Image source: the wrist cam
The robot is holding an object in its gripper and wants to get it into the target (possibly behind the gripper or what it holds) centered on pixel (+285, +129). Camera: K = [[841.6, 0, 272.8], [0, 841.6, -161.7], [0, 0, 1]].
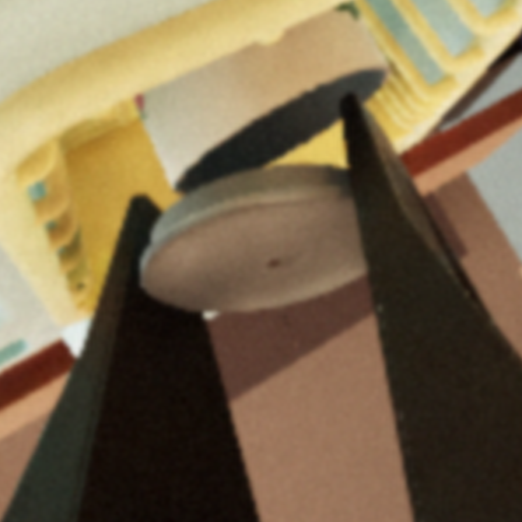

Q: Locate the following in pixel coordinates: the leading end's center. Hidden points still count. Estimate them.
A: x=266, y=219

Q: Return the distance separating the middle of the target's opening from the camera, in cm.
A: 16.1 cm

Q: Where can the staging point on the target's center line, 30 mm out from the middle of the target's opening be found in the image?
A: x=371, y=296

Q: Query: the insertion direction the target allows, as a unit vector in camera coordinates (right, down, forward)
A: [-0.46, -0.75, 0.47]

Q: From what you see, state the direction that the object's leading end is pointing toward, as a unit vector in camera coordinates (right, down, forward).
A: [-0.17, -0.66, 0.73]

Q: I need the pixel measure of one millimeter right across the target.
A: 5.6

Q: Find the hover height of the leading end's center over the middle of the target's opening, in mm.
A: 10.5 mm

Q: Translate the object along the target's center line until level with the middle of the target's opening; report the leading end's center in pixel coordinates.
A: x=240, y=165

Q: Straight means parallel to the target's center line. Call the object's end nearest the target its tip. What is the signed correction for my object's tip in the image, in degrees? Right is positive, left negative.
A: -15.1°

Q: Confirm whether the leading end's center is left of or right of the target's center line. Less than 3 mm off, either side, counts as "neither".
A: Left

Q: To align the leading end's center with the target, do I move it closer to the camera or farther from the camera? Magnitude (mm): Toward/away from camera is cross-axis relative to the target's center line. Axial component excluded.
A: Can't tell exactly from this view: somewhere between 18.0 mm closer and 5.0 mm closer. A closer look or another angle would help.

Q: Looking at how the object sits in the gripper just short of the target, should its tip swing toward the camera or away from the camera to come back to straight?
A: Its tip should swing 17.3° toward the camera.

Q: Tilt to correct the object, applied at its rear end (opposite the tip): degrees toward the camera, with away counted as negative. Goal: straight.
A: -17.3°
